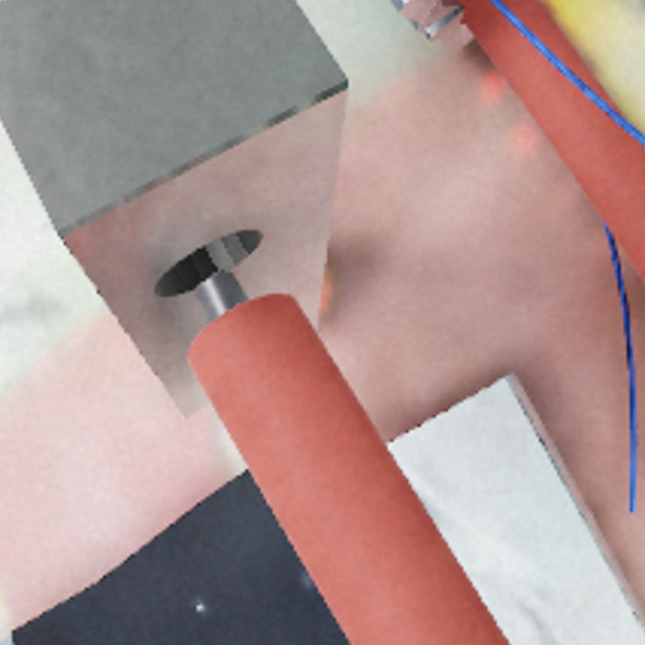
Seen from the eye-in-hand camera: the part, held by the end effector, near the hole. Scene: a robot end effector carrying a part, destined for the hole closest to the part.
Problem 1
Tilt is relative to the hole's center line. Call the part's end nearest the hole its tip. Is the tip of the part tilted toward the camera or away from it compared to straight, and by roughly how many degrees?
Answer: Away from the camera, 6.8°

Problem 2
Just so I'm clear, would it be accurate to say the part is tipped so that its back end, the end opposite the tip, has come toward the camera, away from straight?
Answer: Yes

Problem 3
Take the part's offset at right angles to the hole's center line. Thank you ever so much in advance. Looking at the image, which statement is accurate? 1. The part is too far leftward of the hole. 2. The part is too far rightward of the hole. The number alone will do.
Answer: 1

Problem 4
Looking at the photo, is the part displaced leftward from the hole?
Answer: Yes

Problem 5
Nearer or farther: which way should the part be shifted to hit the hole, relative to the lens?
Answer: Farther

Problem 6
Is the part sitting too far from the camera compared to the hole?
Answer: No
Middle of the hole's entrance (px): (209, 263)
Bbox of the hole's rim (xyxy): [153, 229, 262, 296]
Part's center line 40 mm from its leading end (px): (388, 576)
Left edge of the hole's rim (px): (155, 294)
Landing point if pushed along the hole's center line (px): (199, 257)
